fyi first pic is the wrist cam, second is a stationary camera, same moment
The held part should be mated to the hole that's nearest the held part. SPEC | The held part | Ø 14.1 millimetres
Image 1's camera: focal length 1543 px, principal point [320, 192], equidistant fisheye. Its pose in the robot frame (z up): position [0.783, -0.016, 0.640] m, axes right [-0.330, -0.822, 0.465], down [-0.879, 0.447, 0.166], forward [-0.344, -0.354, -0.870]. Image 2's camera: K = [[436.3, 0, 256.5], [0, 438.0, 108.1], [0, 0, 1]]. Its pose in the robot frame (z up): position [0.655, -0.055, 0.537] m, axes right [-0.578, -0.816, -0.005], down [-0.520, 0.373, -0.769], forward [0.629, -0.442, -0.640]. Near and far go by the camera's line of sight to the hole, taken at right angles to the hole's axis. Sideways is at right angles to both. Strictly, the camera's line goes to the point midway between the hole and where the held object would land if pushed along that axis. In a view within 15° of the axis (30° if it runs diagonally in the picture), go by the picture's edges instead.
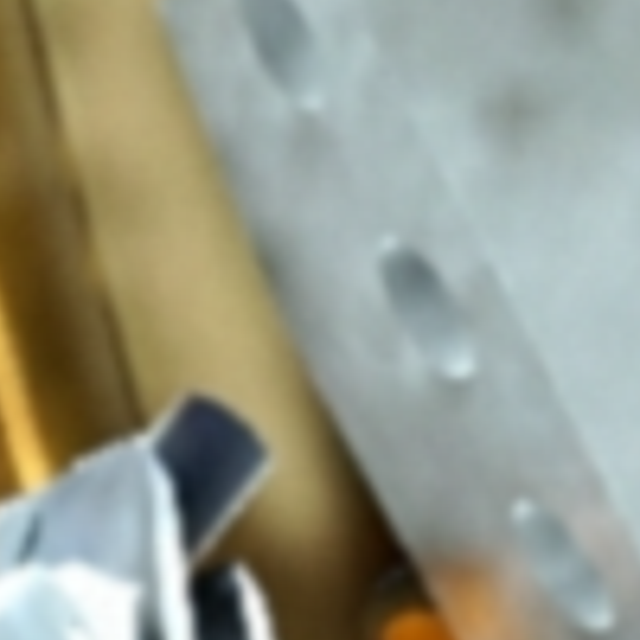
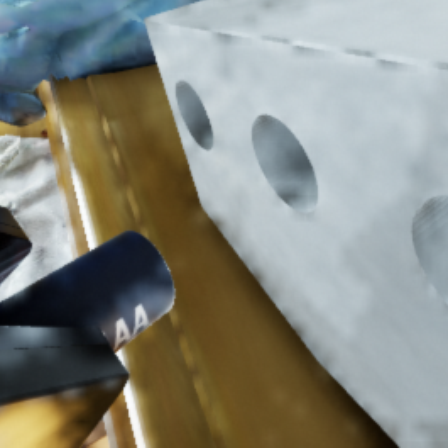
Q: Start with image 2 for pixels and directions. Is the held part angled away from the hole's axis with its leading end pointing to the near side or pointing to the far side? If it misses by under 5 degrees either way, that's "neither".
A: Far side

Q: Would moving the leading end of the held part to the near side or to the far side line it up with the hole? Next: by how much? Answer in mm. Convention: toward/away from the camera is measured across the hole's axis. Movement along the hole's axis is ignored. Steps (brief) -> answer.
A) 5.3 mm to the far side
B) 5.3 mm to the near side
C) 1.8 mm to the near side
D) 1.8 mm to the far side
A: Image 2: leading end at [147, 269], hole at [282, 164]
Image 1: leading end at [228, 427], hole at [424, 308]
Let g be the gap along the axis, d the offset away from image 2's camera, and s the offset downward in image 2
s ≈ 4.3 mm
In image 2 it looks 26.8 mm out along the axis: 0.9 g + 0.44 d - 0.01 s = 26.8
In image 1 it looks 0.4 mm across the axis (down is positive): -0.88 d + 0.47 s = 0.4
Solving: g = 28.9 mm, d = 1.8 mm
Final answer: C
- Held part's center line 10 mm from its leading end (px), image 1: [180, 487]
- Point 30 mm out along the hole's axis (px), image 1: [227, 424]
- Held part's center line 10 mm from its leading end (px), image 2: [90, 307]
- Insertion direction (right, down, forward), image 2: [0.82, -0.37, 0.44]
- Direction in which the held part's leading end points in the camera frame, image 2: [0.62, -0.27, 0.73]
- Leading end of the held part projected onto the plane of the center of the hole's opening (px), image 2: [289, 186]
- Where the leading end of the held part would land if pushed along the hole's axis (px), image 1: [414, 318]
